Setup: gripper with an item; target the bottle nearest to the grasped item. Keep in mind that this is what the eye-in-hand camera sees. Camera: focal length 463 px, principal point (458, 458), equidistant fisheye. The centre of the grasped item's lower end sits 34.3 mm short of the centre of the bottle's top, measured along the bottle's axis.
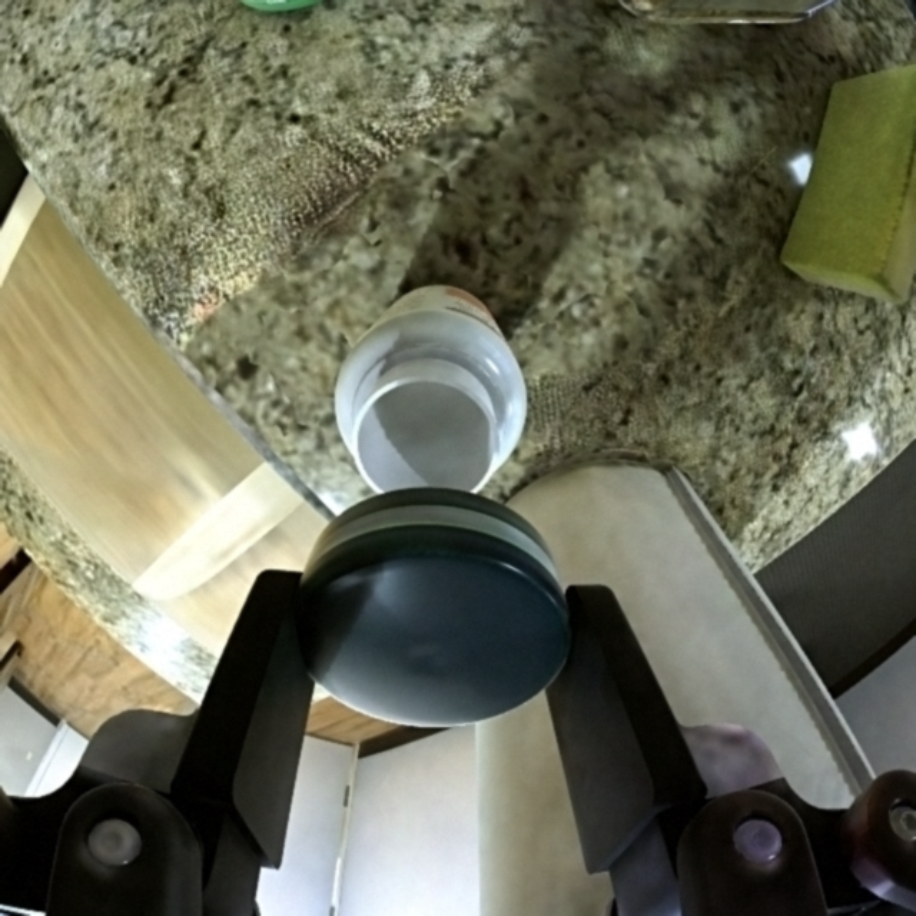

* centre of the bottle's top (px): (425, 447)
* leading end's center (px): (431, 594)
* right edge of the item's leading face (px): (554, 599)
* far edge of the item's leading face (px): (424, 670)
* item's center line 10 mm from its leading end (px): (429, 640)
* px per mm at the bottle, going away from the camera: 4.3
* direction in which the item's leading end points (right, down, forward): [-0.02, -0.44, 0.90]
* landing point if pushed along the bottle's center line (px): (437, 487)
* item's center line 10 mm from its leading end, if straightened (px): (429, 641)
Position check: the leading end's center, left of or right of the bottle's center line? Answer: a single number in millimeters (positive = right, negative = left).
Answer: 3.2
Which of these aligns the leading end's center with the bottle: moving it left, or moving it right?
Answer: left
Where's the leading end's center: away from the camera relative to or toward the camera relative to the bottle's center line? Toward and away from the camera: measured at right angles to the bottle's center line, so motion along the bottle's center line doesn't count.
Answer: away
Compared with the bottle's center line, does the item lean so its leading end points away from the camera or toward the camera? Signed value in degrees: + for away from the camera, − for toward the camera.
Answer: 0.1
